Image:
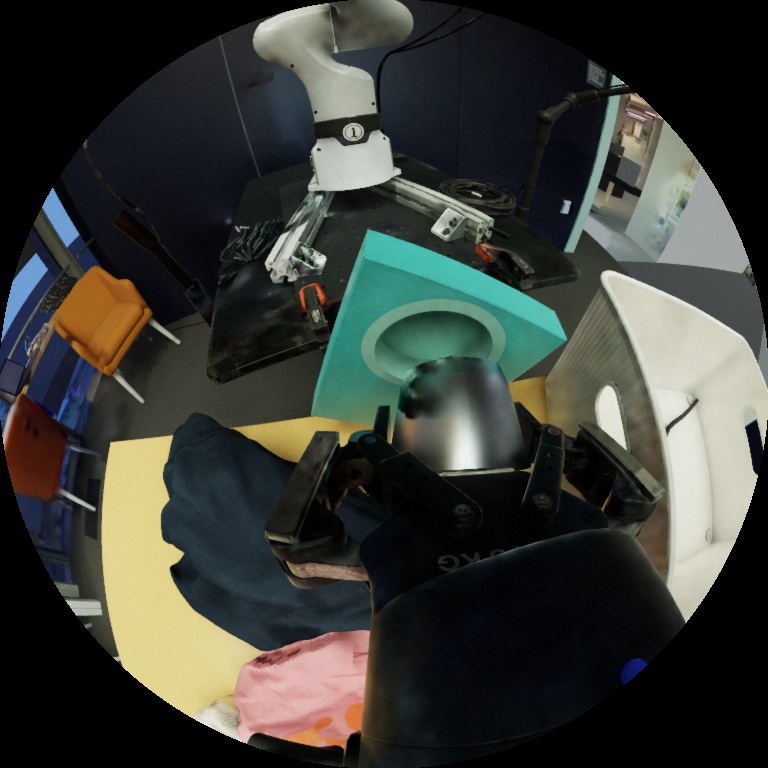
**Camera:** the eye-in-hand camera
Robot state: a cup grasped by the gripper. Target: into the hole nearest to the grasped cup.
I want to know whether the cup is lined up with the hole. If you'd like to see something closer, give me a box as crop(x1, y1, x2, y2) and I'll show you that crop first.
crop(320, 240, 590, 510)
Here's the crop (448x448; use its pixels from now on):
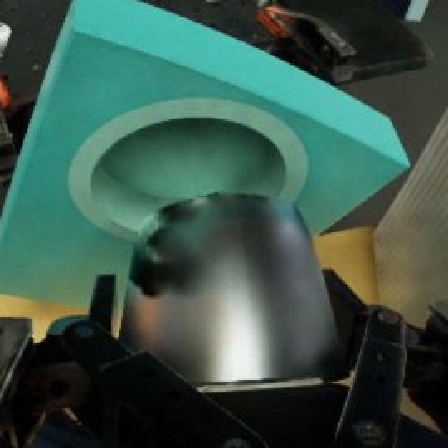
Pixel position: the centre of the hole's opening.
(189, 188)
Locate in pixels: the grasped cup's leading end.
(220, 222)
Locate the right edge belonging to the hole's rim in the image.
(286, 177)
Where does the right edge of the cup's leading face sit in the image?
(299, 216)
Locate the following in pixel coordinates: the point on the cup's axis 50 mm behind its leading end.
(228, 367)
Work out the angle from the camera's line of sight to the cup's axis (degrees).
72 degrees
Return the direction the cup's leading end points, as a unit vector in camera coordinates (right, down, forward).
[0.00, -0.96, 0.28]
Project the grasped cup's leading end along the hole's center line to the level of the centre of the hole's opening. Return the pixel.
(218, 204)
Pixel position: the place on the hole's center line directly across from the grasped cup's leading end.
(191, 206)
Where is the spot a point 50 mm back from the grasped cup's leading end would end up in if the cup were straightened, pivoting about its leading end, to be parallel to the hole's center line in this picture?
(234, 362)
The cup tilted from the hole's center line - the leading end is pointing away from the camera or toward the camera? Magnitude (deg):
Toward, 13 degrees
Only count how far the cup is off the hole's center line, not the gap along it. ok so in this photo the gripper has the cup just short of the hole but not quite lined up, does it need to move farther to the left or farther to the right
farther to the left
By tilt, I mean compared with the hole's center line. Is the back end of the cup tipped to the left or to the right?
left
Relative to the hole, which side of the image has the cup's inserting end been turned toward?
Right
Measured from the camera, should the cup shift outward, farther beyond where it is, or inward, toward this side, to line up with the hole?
Inward
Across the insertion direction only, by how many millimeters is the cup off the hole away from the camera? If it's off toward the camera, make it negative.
+12.1 mm
